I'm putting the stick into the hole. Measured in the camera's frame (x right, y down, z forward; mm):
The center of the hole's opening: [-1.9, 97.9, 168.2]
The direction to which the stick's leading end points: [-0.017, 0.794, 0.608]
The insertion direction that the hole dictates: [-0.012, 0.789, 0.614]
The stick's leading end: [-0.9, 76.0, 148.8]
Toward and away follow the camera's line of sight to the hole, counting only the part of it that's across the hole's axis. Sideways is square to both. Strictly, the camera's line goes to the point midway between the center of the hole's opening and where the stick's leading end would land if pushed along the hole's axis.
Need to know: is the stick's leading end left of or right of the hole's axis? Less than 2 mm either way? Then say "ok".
ok
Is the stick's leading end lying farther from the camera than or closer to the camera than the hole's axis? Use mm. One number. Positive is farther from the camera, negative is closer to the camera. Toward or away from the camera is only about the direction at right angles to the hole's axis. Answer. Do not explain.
-1.9
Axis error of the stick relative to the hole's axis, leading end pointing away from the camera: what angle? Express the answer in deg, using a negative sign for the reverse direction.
0
